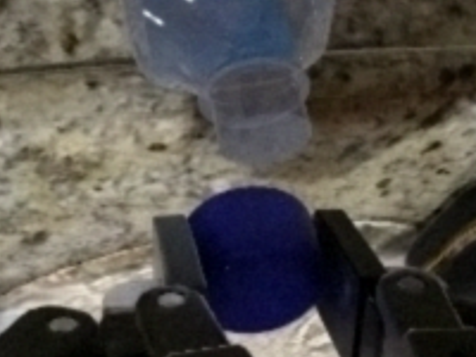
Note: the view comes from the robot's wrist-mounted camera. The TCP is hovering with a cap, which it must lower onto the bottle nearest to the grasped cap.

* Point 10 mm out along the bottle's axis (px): (273, 172)
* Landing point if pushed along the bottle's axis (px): (220, 117)
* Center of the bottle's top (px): (265, 140)
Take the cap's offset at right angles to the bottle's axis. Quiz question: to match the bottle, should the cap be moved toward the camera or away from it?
Away from it
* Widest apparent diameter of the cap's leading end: 135 px
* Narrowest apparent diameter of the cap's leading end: 95 px
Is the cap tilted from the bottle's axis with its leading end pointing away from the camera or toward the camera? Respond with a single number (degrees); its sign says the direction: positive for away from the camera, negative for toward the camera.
21.2
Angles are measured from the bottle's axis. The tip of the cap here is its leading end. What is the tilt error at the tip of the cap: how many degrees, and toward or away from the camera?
21.2° away from the camera
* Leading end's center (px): (246, 235)
